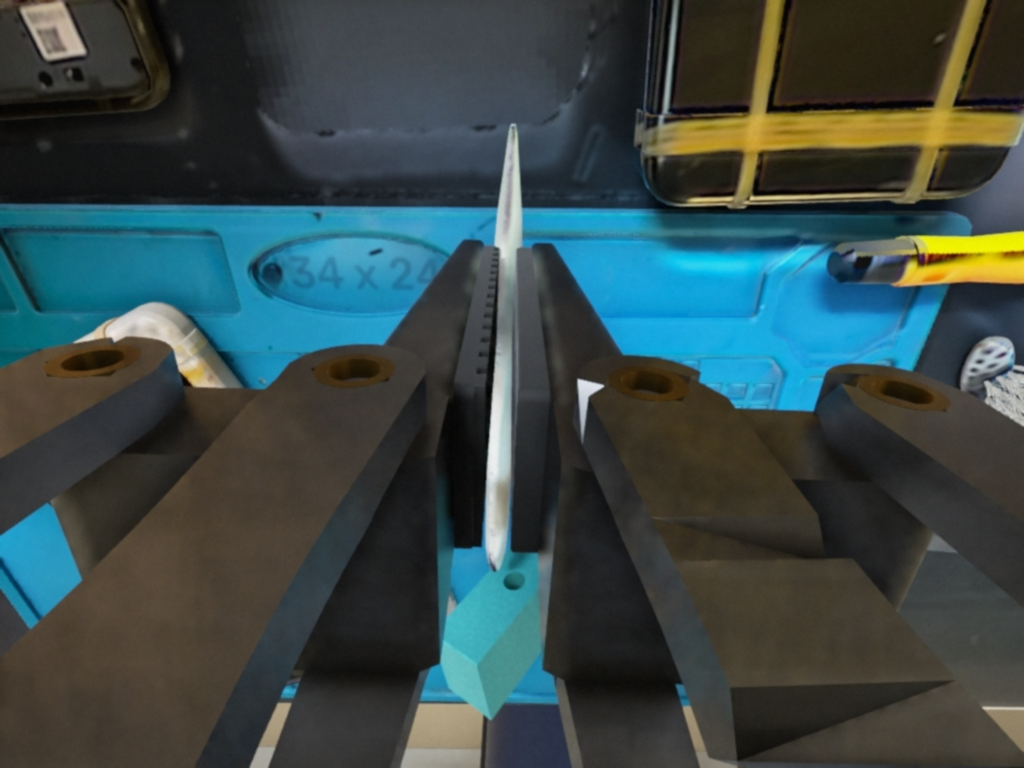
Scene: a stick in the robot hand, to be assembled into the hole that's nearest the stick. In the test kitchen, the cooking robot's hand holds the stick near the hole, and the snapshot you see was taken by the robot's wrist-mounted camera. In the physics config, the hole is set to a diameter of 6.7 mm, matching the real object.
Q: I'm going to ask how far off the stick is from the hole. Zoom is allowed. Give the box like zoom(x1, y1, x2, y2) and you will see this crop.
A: zoom(430, 480, 580, 630)
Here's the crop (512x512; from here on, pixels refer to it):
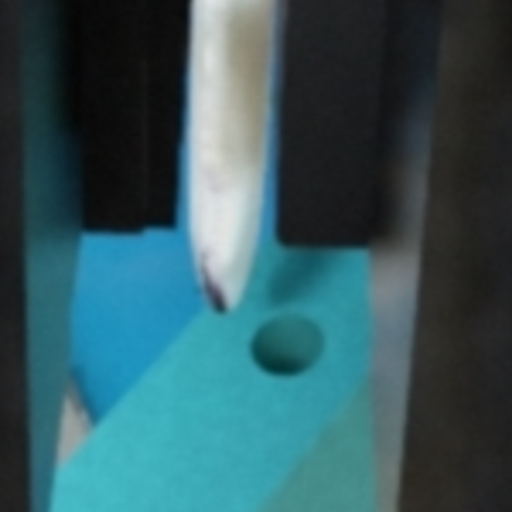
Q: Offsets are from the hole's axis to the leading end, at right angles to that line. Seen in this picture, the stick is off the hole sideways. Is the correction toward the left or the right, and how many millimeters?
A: Toward the right, 5.0 mm
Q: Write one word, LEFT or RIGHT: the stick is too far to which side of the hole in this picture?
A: LEFT
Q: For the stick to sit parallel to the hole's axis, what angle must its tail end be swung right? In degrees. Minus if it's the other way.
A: -9
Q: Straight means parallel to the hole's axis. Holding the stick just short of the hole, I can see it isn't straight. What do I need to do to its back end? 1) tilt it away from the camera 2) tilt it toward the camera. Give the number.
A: 1
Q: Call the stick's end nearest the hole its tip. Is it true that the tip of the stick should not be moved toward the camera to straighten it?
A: No
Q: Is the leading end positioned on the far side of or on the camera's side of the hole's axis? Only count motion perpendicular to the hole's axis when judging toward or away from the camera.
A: camera's side
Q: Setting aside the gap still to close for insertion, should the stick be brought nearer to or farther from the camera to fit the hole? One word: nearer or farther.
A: farther
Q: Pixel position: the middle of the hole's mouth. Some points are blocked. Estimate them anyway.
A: (287, 345)
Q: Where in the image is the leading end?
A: (221, 305)
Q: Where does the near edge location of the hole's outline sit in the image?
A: (293, 375)
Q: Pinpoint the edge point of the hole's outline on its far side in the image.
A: (280, 315)
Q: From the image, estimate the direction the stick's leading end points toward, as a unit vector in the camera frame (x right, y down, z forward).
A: [-0.04, 0.82, 0.57]
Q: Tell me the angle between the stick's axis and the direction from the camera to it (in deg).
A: 37
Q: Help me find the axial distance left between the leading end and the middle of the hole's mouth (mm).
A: 8.2
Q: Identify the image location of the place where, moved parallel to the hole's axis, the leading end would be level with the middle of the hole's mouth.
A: (234, 367)
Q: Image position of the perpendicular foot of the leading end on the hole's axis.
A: (275, 283)
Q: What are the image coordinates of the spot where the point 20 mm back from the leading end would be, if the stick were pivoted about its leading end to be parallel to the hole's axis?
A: (187, 139)
